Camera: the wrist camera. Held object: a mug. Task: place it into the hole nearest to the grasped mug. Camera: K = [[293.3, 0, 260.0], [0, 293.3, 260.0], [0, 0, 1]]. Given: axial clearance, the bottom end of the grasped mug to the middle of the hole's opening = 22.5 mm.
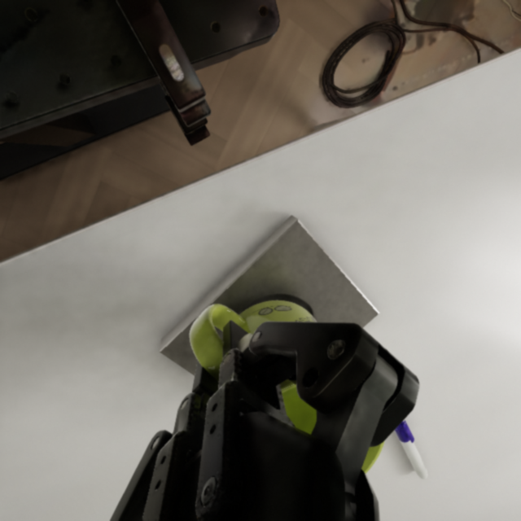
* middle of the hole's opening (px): (274, 336)
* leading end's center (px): (272, 346)
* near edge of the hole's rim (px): (258, 298)
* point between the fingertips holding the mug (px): (228, 345)
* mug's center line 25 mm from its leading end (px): (279, 364)
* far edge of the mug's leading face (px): (288, 383)
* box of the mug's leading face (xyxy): [221, 299, 320, 388]
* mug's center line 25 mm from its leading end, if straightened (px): (280, 366)
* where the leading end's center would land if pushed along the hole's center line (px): (266, 331)

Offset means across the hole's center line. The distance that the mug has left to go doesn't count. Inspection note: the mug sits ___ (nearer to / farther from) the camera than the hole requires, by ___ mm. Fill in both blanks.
Nearer to, 9 mm

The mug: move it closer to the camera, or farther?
Farther

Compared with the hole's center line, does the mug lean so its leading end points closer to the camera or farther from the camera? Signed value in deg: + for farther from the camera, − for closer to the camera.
3

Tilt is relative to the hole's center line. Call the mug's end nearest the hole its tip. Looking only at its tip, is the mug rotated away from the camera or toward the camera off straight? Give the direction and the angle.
Away from the camera, 3°
